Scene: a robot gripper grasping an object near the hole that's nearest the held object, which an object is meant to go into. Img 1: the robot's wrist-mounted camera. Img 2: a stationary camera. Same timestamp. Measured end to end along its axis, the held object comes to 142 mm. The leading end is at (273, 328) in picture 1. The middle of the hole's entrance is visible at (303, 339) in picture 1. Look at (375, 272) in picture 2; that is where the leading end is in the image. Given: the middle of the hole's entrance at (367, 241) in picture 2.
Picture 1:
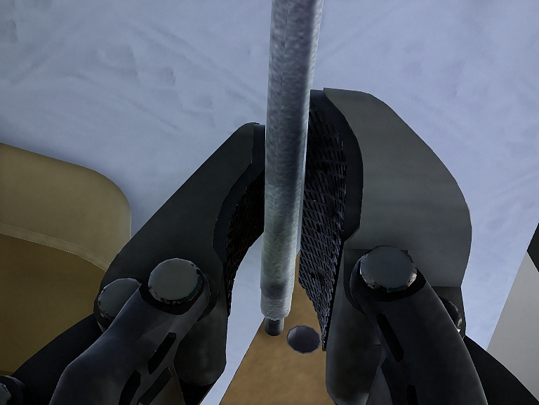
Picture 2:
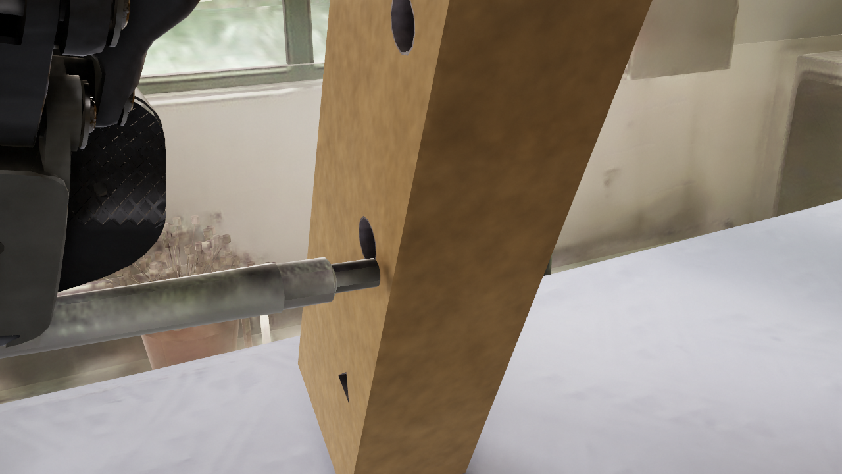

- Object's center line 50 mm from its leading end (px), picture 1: (282, 213)
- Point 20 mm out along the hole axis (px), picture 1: (310, 296)
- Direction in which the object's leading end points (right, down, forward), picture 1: [-0.04, 0.74, 0.67]
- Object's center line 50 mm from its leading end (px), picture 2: (120, 310)
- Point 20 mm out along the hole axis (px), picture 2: (276, 257)
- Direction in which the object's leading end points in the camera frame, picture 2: [0.91, -0.12, 0.40]
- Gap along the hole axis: 2 mm
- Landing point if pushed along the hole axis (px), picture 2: (383, 270)
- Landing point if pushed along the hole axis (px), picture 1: (273, 332)
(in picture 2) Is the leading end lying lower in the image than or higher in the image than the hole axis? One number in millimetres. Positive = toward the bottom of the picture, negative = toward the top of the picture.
7
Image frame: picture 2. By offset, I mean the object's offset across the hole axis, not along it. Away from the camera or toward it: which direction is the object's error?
Toward the camera.
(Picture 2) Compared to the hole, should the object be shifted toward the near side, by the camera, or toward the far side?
Toward the far side, 7 mm.
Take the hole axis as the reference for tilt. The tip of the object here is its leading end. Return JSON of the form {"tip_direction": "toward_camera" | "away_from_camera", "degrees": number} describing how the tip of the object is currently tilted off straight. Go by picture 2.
{"tip_direction": "away_from_camera", "degrees": 3}
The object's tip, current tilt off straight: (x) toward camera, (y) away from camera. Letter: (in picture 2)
y
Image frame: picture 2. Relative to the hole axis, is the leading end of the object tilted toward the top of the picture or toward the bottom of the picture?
Down
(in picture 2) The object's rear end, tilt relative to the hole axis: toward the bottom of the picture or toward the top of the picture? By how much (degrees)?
Up, 2 degrees
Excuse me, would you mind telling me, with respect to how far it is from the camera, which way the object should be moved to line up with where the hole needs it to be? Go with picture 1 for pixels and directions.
Nearer the camera
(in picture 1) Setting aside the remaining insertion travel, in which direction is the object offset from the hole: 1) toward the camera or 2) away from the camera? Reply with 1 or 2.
2
